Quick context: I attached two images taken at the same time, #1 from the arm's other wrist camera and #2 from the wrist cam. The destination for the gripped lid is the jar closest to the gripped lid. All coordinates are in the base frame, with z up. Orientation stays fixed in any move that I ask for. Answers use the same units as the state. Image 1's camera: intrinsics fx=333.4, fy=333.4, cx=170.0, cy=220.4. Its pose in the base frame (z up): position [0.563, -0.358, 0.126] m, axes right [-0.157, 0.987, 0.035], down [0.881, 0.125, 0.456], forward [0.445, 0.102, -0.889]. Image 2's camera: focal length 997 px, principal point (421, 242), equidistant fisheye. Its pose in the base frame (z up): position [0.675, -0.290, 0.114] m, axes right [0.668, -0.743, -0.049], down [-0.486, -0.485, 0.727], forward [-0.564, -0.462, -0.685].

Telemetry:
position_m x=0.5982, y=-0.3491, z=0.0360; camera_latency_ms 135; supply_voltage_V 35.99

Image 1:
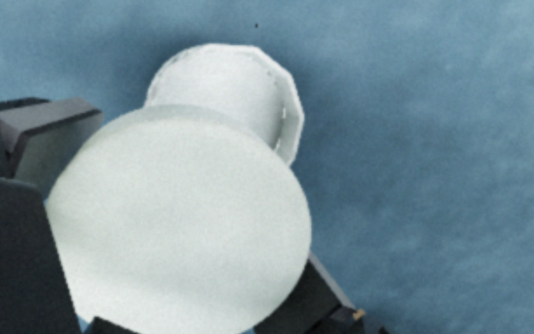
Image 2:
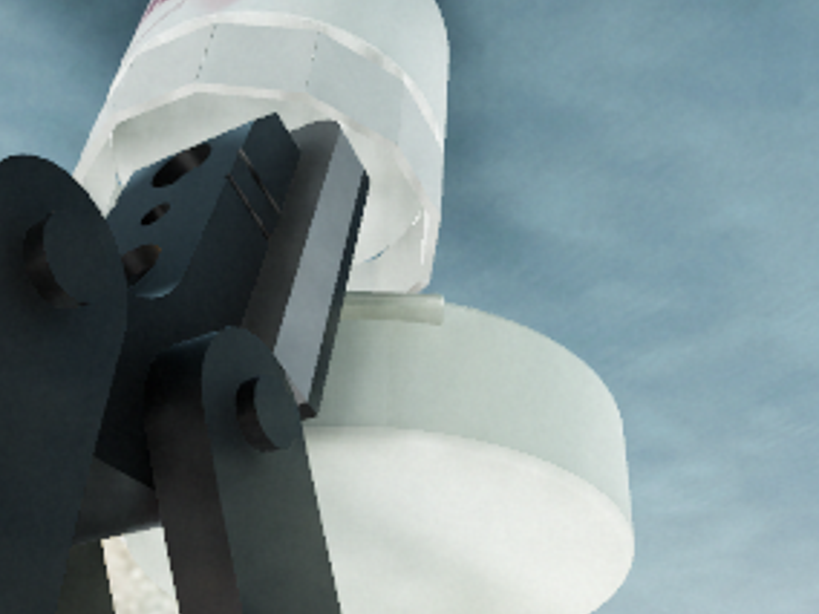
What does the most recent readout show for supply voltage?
35.99 V
